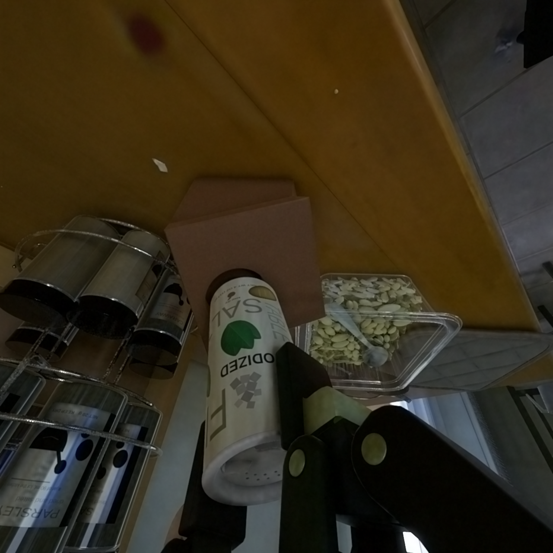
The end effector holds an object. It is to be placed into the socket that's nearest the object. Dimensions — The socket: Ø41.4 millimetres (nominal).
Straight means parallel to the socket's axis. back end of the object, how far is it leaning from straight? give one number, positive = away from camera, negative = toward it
+8°
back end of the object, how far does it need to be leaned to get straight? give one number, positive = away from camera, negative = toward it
-8°
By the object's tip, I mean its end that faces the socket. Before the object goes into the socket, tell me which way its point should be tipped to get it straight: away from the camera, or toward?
Away
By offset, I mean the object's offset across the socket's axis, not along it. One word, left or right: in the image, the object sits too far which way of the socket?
right
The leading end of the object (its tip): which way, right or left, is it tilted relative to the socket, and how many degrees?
Right, 9°
